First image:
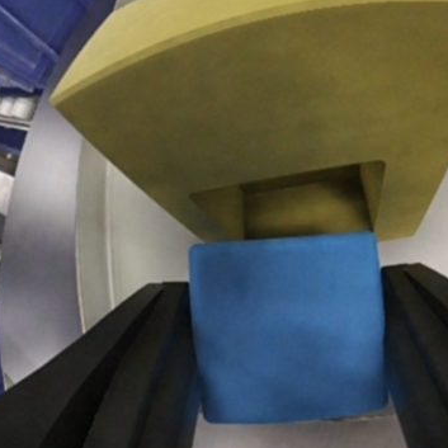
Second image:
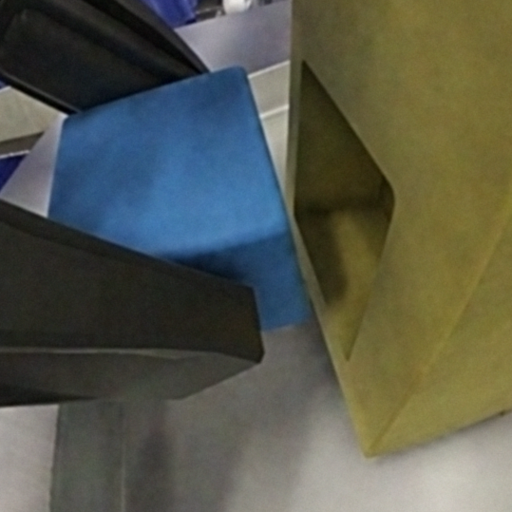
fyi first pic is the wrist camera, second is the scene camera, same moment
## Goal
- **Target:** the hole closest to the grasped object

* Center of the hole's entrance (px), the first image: (298, 218)
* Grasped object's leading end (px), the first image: (282, 248)
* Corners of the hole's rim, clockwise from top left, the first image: (185, 194), (386, 158), (373, 234), (245, 253)
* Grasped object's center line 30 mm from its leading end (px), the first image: (291, 367)
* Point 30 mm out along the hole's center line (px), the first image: (309, 337)
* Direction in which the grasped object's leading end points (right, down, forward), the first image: [-0.08, -0.97, 0.24]
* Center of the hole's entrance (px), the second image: (327, 207)
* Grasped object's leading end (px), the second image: (280, 194)
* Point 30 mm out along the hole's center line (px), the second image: (158, 228)
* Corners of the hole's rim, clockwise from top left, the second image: (301, 56), (397, 195), (347, 365), (292, 213)
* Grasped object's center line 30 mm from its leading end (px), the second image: (127, 234)
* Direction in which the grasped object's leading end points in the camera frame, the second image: [0.96, -0.26, -0.04]
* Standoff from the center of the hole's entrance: 0.0076 m
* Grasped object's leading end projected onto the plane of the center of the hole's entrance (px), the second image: (320, 189)
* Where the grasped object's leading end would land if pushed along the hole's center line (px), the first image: (280, 220)

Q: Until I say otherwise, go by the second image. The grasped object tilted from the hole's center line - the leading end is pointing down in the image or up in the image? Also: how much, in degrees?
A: Up, 8°

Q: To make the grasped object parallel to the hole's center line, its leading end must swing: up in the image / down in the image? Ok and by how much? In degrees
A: Down, 8°

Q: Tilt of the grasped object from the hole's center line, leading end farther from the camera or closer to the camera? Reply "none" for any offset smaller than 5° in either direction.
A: Closer

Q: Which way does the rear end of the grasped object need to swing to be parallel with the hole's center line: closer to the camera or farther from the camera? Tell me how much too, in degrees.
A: Closer, 10°

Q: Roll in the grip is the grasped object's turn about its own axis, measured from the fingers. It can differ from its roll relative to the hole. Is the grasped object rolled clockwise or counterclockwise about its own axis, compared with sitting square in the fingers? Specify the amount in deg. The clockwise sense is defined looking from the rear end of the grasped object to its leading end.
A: Clockwise, 1°

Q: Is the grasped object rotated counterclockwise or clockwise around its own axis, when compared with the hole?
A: Clockwise

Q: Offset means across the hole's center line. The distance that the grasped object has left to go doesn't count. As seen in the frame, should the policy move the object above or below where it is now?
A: Below

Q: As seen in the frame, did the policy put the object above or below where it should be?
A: Above

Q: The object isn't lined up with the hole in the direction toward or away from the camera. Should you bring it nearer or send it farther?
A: Nearer

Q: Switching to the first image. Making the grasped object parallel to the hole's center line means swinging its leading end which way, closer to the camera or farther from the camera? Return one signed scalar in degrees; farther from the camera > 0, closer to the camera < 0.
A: +13

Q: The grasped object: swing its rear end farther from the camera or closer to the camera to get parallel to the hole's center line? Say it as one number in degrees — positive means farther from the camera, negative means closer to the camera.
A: -13
